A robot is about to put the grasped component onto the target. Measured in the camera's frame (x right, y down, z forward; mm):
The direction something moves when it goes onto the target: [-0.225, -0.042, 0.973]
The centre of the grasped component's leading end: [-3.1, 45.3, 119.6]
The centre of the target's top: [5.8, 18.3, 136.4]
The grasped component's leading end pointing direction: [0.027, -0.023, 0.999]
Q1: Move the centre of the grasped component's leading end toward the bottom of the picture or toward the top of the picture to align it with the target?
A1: up
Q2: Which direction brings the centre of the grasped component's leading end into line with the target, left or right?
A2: right
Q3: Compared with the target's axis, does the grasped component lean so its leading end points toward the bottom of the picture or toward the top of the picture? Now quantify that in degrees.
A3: 1 deg down
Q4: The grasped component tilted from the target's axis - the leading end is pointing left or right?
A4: right
